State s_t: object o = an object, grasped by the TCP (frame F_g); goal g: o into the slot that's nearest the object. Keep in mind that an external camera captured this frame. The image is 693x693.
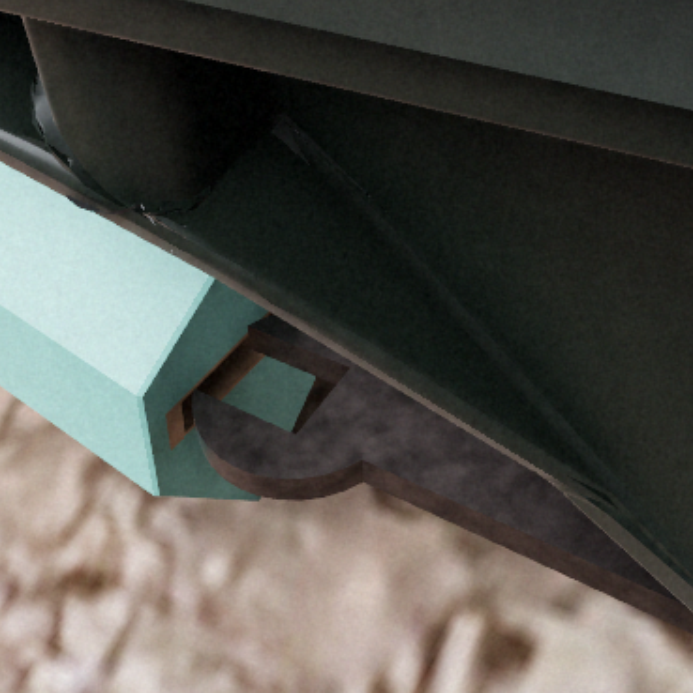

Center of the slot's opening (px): [255, 345]
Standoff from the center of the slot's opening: 0.7 mm
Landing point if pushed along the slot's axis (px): [218, 365]
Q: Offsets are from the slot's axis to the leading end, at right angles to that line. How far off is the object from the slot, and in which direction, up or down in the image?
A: 4.0 mm down
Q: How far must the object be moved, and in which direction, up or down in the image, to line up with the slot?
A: 4.0 mm up
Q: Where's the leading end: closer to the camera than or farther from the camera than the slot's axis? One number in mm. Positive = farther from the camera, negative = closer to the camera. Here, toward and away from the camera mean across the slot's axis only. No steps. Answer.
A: -5.7
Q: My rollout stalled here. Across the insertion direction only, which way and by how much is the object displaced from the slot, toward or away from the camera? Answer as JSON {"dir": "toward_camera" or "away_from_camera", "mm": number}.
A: {"dir": "toward_camera", "mm": 5.7}
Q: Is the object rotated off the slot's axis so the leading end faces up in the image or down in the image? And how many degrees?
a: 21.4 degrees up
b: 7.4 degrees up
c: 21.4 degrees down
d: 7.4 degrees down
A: d
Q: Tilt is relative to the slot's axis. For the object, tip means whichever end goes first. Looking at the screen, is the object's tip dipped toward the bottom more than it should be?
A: Yes
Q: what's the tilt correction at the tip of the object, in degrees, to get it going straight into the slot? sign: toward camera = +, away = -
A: +3.3°
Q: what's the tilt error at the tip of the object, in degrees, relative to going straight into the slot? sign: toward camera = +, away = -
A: -3.3°
